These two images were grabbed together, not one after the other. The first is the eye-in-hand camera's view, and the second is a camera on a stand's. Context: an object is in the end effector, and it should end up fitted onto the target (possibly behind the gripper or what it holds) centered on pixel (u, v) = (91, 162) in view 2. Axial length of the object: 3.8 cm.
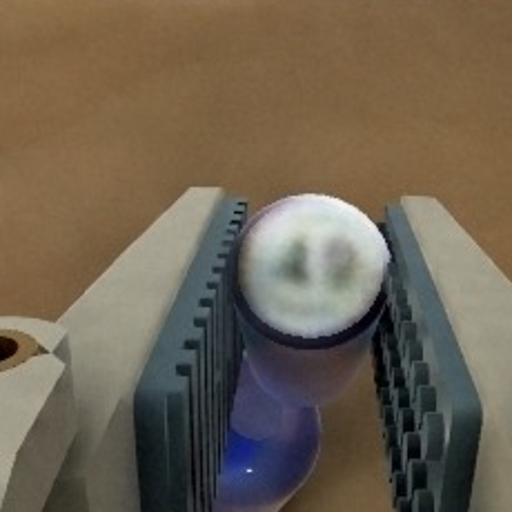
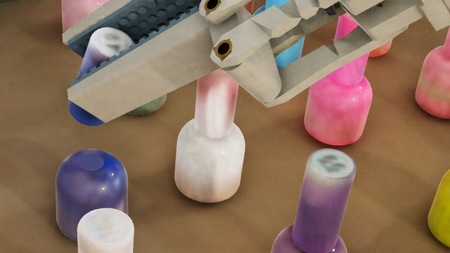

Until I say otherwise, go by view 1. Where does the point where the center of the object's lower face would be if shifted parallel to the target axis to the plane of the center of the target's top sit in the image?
(264, 411)

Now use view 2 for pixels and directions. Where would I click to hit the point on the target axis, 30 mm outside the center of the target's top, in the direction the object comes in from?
(90, 102)

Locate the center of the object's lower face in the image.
(89, 109)

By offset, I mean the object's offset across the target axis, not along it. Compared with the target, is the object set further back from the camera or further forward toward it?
Further back

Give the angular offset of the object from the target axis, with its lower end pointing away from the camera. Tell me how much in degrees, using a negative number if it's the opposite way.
13.6

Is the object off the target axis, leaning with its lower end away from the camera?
yes

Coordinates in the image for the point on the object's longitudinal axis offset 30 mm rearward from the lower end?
(109, 58)

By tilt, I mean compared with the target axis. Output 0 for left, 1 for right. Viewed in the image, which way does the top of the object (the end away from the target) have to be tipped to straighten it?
0

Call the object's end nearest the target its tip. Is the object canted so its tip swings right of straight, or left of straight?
Left

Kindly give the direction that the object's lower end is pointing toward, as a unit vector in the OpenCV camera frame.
[-0.35, 0.59, 0.72]

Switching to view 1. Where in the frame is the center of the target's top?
(255, 412)

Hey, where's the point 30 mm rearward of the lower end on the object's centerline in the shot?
(309, 289)

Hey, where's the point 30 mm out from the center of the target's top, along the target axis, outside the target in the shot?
(302, 338)

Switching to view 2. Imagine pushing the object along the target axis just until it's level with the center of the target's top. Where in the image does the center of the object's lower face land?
(90, 159)

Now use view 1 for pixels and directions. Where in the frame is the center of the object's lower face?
(305, 351)
